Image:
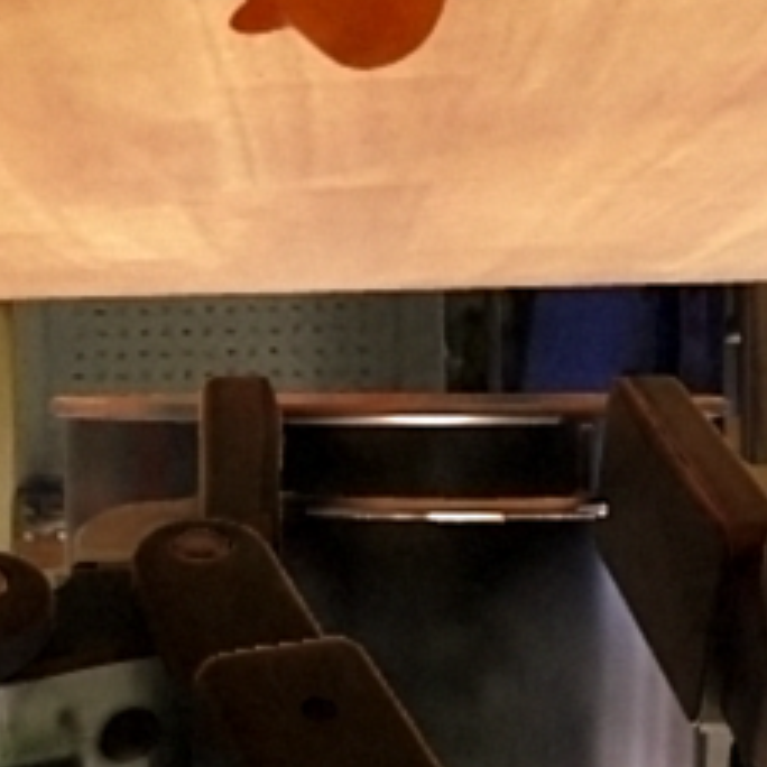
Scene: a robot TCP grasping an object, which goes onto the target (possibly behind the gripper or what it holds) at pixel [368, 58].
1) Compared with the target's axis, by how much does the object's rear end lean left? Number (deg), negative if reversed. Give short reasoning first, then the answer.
Leading end at (377, 396)
30 mm back along its center line: (378, 602)
If it were straight, that would be at (381, 604)
The difference has a component of 3.6 px left
At about 6.98 px/mm, that's 3.6 / 6.98 = 0.5 mm
Its rear end leans asin(0.5 / 30) = 1° that way, so its leading end points right
Final answer: +1
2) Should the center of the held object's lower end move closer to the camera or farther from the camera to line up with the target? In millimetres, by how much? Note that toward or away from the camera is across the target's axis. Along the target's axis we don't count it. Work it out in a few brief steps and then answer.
Leading end at (377, 396), target at (368, 58)
Gap along the axis ≈ 49.6 mm
Pushed straight on, it lands at (369, 61)
Its miss has a component of 2.9 px farther from the camera
Scale that way ≈ 1.95 px/mm
Offset = 2.9 / 1.95 = 1.5 mm
Final answer: closer, 1.5 mm
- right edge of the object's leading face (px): (724, 394)
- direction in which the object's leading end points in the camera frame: [-0.01, -1.00, 0.00]
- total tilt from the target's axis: 5°
